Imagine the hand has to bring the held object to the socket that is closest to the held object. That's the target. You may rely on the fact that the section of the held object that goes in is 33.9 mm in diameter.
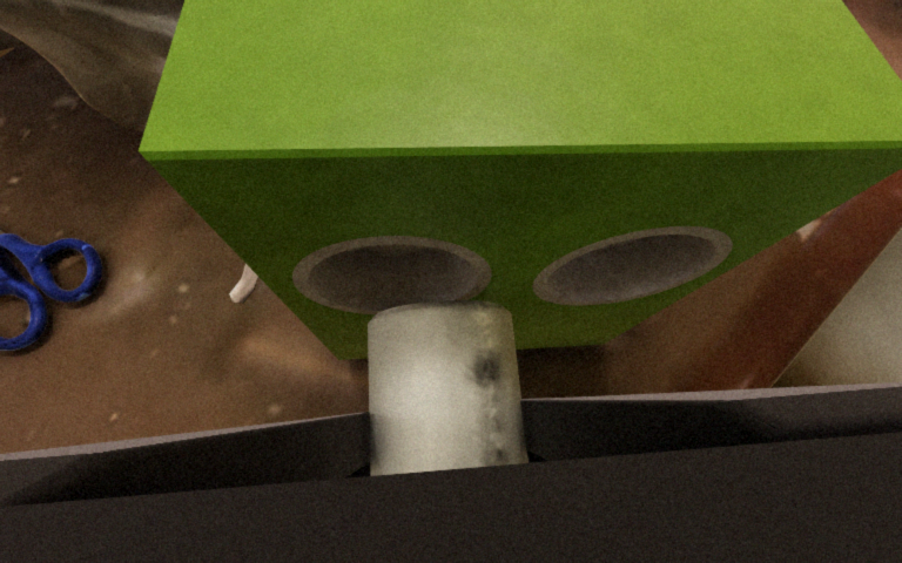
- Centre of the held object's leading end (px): (439, 315)
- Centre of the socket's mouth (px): (395, 284)
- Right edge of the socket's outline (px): (477, 280)
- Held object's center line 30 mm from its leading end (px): (448, 449)
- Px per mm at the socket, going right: 4.8
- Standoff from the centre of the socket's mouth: 0.31 cm
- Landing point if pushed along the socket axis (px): (438, 302)
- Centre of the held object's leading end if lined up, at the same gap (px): (395, 298)
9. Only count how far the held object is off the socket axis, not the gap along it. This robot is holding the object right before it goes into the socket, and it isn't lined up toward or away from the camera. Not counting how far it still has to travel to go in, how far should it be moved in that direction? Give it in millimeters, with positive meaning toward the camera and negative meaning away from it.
+12.7 mm
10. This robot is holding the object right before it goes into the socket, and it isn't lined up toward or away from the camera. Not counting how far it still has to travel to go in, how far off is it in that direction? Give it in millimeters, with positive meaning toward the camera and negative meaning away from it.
-12.7 mm
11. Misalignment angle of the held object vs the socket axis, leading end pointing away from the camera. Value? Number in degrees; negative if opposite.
-8
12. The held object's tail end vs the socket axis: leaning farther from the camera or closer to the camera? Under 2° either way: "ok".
Farther
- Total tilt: 8°
